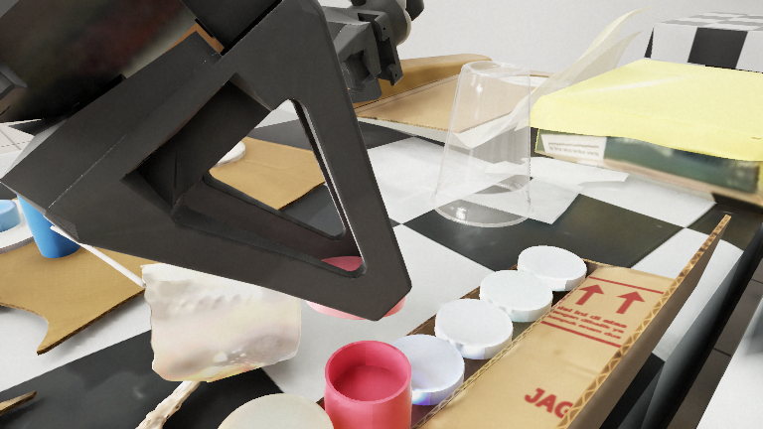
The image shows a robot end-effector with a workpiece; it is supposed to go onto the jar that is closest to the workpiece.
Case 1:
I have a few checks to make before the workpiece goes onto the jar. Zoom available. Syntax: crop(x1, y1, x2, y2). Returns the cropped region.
crop(230, 189, 470, 429)
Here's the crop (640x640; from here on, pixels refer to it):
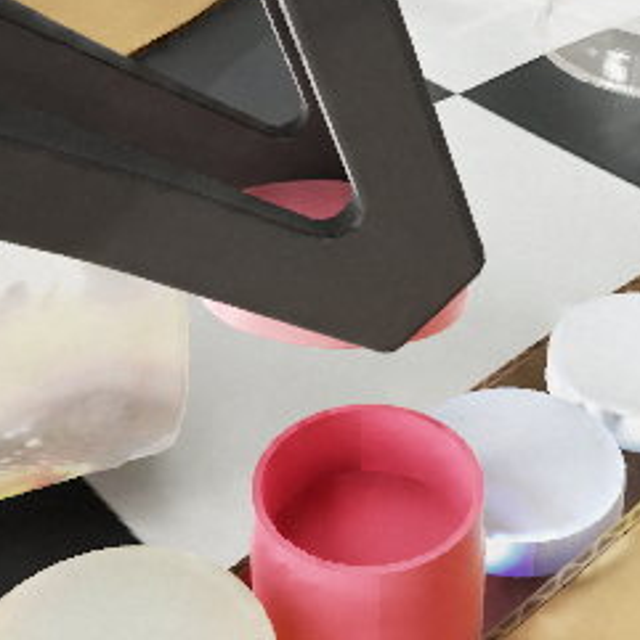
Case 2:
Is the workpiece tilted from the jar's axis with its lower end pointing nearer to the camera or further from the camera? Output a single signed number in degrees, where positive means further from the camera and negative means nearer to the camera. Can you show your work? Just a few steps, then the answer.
If it were straight, the workpiece would be seen about 53° from end-on
It's seen about 68° from end-on
Its back end leans 68 - 53 = 15° further from the camera, so its lower end points nearer to the camera
Final answer: -15
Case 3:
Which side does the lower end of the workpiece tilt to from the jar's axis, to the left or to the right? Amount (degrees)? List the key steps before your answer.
Lower end at x=333, y=293
10 mm back along its center line: x=339, y=210
If it were straight, that would be at x=332, y=220
The difference has a component of 6.4 px to the right
At about 9.0 px/mm, that's 6.4 / 9.0 = 0.7 mm
Its back end leans asin(0.7 / 10) = 4° that way, so its lower end points to the left
Final answer: 4° left
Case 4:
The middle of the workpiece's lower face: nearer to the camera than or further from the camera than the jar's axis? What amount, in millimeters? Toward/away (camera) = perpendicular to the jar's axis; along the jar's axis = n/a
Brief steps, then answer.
Lower end at x=333, y=293, jar at x=368, y=482
Gap along the axis ≈ 13.1 mm
Pushed straight on, it lands at x=335, y=383
Its miss has a component of 99.6 px further from the camera
Scale that way ≈ 6.17 px/mm
Offset = 99.6 / 6.17 = 16.1 mm
Final answer: 16.1 mm further
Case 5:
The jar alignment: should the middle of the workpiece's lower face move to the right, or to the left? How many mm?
3.6 mm right
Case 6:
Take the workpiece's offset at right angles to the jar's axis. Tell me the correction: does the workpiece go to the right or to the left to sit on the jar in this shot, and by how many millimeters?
To the right, 3.6 millimeters
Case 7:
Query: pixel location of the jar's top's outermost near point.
x=370, y=575
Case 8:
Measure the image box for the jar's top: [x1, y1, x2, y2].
[251, 403, 482, 572]
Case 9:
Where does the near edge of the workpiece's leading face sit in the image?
x=335, y=349
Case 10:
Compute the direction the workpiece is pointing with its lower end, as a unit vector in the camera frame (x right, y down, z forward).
[-0.07, 0.98, 0.21]
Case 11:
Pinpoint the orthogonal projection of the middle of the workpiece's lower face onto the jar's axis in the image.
x=368, y=387
